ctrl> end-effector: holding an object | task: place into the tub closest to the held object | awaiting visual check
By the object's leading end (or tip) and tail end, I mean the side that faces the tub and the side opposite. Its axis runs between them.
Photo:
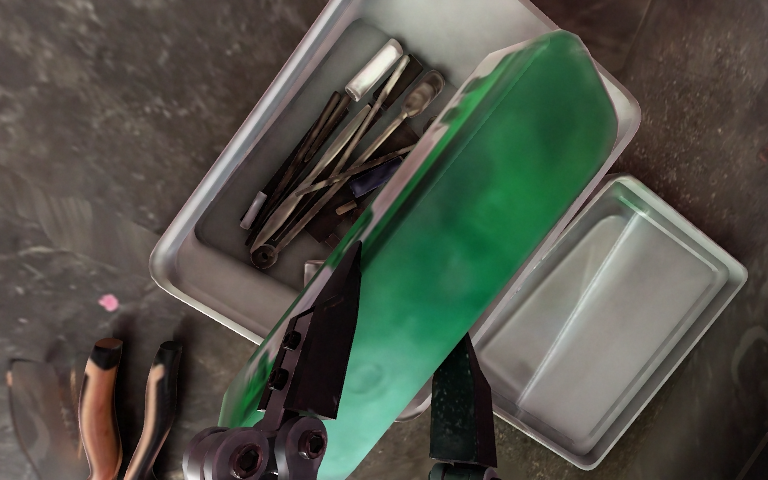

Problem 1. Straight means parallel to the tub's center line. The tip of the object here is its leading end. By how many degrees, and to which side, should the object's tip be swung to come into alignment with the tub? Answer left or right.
12 degrees, right
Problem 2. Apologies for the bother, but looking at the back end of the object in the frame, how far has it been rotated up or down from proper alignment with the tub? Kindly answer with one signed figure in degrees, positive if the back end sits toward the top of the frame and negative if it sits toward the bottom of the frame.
-14°
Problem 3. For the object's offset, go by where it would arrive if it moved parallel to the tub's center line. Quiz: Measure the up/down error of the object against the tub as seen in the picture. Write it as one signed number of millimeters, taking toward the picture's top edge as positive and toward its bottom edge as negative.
-38 mm
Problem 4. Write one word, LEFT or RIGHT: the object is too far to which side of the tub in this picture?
LEFT
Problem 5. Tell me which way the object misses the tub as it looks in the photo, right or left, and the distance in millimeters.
Left, 14 millimeters
